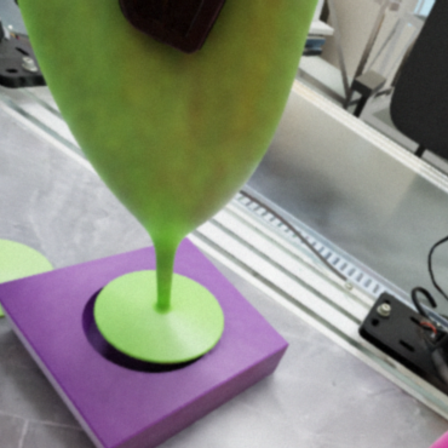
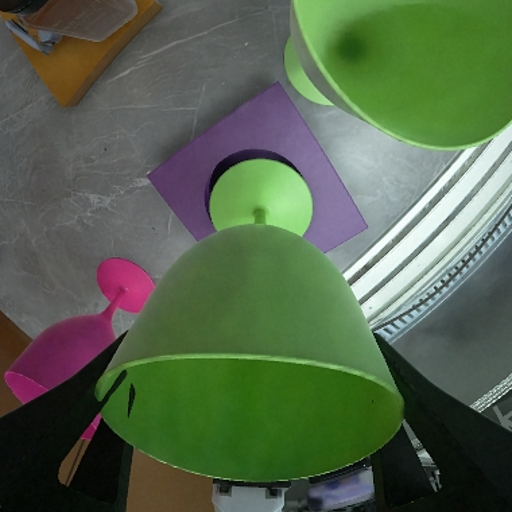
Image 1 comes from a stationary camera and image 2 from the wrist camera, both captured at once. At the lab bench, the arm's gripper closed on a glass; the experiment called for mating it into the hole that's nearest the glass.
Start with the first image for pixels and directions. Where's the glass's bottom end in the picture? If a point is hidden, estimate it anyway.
(163,314)
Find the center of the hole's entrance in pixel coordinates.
(153,320)
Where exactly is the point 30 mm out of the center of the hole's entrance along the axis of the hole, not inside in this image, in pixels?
(153,283)
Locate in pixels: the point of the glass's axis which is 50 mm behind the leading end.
(165,244)
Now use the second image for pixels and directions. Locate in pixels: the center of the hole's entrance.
(255,200)
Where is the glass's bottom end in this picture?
(260,209)
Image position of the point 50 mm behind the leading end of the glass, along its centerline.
(258,242)
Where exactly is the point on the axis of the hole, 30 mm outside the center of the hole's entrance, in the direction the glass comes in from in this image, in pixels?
(253,217)
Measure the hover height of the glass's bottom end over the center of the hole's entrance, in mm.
2 mm
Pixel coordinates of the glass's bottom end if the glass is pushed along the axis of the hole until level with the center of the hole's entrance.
(261,208)
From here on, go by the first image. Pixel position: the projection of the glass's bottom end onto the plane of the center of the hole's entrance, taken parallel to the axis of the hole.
(163,316)
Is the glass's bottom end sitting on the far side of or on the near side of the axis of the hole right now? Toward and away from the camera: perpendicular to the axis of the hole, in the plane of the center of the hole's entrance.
Far side
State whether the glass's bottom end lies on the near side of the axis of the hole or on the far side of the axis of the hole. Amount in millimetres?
Far side, 4 mm
